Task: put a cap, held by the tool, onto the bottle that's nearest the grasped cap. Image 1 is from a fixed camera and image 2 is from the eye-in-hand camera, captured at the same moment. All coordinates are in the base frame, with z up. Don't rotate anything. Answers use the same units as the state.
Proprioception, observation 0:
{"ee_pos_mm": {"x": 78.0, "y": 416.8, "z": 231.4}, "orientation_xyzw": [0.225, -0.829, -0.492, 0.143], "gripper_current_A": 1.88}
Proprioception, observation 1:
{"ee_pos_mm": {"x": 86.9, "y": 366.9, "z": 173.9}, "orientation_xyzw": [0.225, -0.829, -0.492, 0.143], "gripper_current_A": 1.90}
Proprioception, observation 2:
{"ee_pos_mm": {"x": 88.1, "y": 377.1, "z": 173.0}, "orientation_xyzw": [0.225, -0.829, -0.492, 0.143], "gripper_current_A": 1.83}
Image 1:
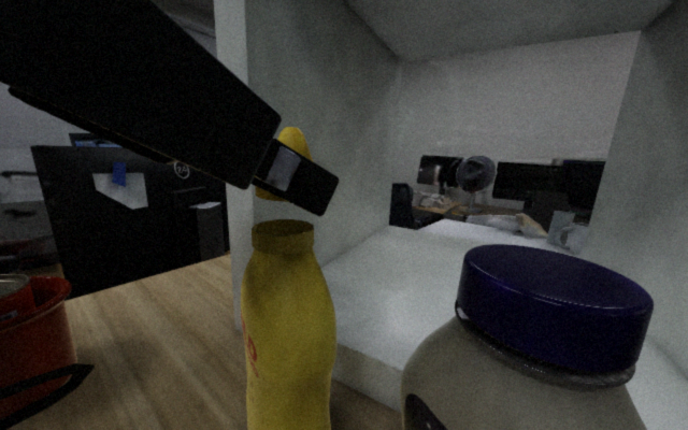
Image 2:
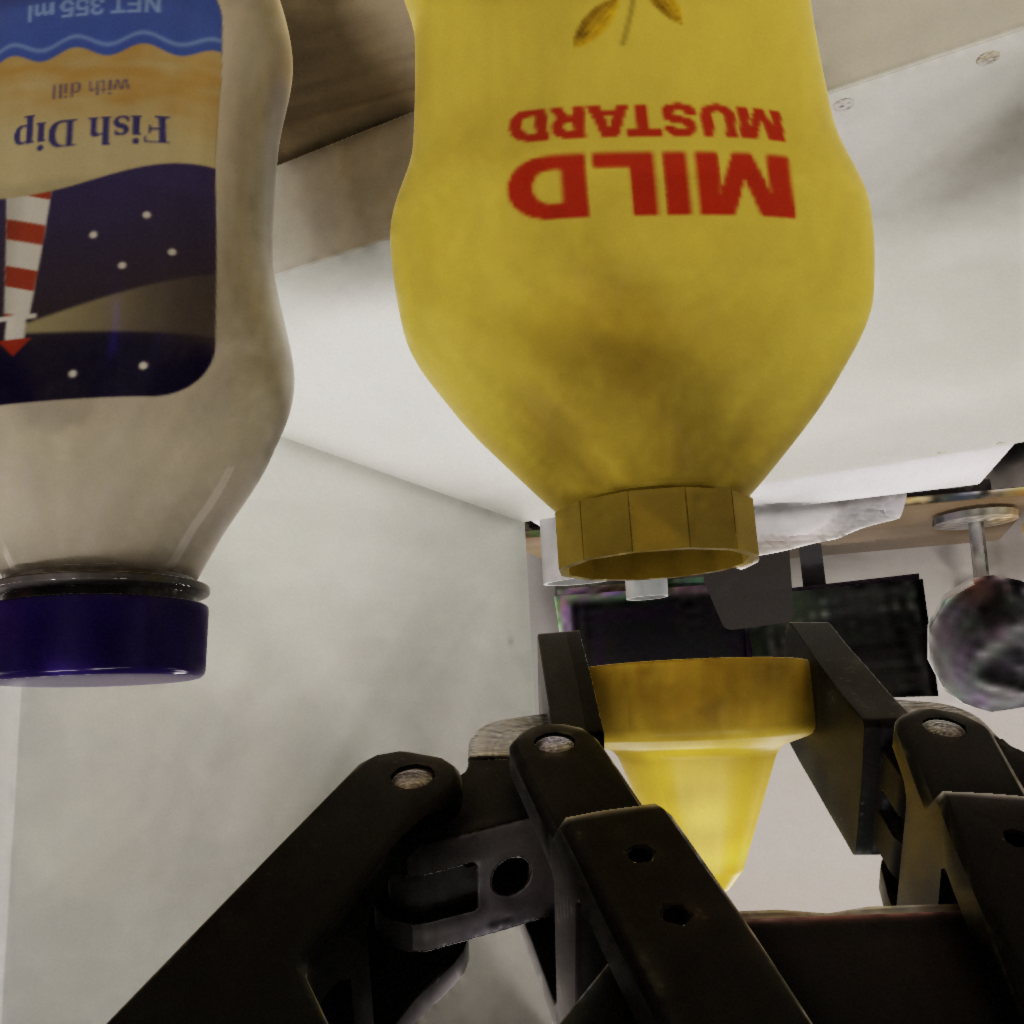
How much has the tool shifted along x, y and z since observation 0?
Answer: {"x": 10.1, "y": -39.7, "z": -58.4}
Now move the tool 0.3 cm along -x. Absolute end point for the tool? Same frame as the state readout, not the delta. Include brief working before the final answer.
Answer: Now at {"x": 88.1, "y": 377.1, "z": 173.0}
Move by {"x": -3.0, "y": 0.0, "z": 0.0}
x: 88.1 - 3.0 = 85.1
y: 377.1 + 0.0 = 377.1
z: 173.0 + 0.0 = 173.0
Answer: {"x": 85.1, "y": 377.1, "z": 173.0}
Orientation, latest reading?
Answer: [0.225, -0.829, -0.492, 0.143]
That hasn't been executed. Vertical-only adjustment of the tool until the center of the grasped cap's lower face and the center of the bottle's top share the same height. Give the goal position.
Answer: {"x": 88.1, "y": 377.1, "z": 157.0}
